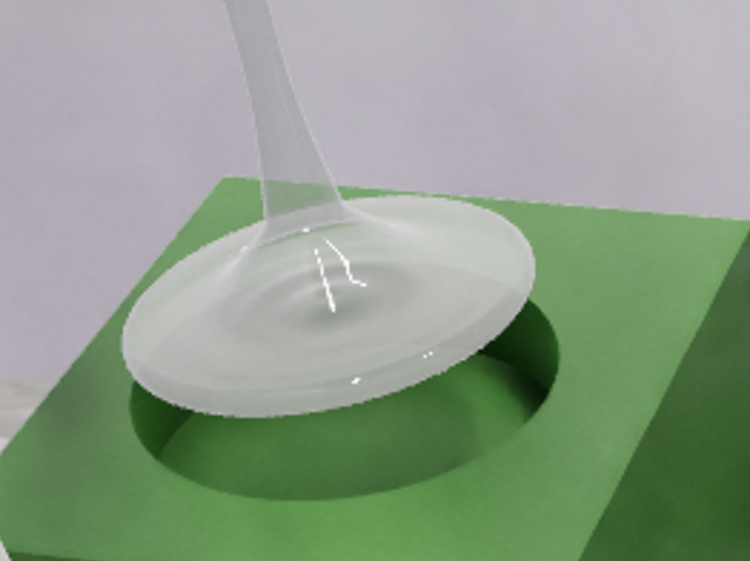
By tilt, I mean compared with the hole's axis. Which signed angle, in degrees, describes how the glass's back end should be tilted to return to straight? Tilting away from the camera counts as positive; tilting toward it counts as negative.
-5.2°
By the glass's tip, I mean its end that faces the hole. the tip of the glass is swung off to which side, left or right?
right
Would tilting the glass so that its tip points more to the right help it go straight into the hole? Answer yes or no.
no
